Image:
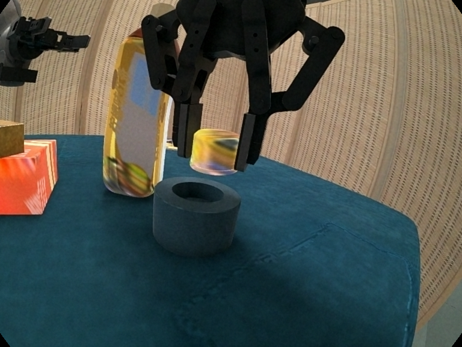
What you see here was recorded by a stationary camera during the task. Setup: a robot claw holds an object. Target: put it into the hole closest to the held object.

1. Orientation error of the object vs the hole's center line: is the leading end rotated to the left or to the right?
right
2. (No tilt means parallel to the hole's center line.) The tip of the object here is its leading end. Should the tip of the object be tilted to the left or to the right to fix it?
The tip should be tilted to the left.
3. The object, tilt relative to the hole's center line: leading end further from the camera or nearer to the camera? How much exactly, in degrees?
further, 9 degrees
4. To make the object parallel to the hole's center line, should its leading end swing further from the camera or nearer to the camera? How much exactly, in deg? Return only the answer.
nearer, 9 degrees
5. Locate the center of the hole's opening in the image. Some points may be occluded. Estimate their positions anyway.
(198, 191)
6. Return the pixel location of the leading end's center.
(214, 165)
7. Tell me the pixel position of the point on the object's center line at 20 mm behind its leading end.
(217, 138)
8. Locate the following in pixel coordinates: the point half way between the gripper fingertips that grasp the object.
(214, 152)
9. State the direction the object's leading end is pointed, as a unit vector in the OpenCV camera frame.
[-0.15, 0.90, 0.40]
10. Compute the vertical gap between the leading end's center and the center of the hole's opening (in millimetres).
21.4 mm
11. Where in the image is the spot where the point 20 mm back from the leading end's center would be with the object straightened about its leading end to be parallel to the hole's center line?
(219, 138)
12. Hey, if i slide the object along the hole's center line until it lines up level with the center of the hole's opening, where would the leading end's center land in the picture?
(209, 192)
